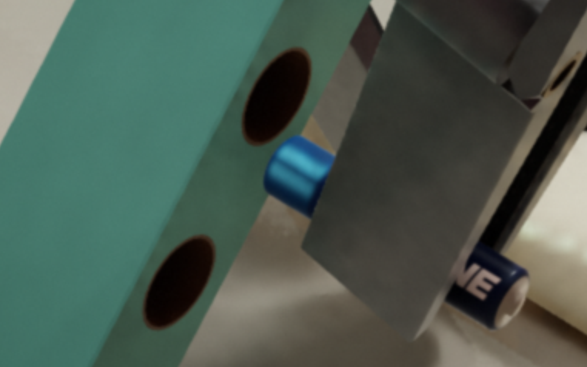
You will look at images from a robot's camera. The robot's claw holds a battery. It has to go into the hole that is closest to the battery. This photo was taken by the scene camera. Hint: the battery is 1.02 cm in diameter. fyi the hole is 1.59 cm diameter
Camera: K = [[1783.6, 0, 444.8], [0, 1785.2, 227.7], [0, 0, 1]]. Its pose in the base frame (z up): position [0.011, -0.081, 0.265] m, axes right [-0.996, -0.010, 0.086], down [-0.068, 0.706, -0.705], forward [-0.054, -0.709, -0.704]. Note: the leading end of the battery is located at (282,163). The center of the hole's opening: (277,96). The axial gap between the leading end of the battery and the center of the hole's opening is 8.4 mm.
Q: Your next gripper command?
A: Shift the battery 8.5 mm up in the image and 3.7 mm away from the camera. Then slide it straight in.
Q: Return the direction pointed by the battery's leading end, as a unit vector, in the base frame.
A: [0.81, -0.58, 0.02]
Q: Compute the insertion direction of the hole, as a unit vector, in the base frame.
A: [0.82, -0.58, 0.00]
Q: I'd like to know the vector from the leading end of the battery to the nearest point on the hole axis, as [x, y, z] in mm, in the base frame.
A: [-5.1, -7.3, 2.8]
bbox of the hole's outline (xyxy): [244, 50, 308, 142]
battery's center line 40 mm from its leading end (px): (493,291)
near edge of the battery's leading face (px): (268,156)
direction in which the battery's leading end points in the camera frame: [-0.80, -0.48, 0.36]
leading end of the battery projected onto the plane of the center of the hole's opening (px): (240,138)
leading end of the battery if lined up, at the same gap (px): (319,120)
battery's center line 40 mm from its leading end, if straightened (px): (495,287)
